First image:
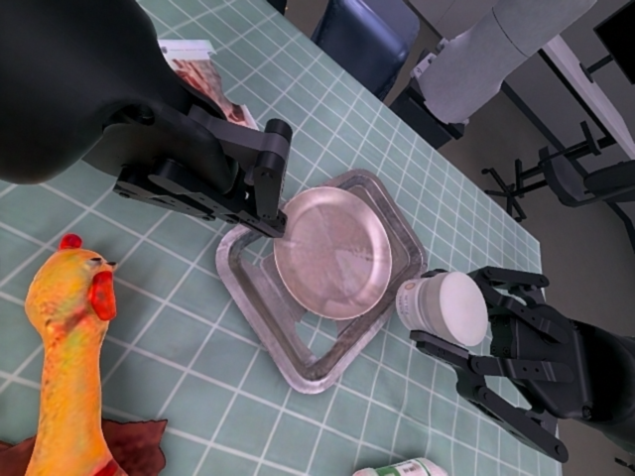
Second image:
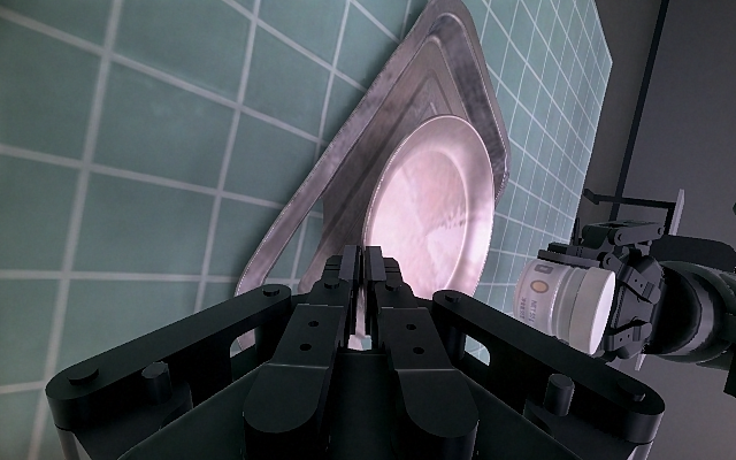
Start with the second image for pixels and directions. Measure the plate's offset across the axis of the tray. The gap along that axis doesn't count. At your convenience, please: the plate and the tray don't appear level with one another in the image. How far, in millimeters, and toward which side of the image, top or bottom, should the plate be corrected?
Toward the top, 10.7 mm
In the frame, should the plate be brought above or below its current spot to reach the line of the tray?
Above
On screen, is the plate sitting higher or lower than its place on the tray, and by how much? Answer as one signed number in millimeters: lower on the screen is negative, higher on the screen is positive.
-10.7 mm
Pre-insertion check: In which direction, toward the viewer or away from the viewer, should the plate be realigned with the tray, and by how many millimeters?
Away from the viewer, 23.8 mm
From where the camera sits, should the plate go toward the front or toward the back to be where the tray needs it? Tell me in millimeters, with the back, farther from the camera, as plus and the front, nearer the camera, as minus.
+23.8 mm
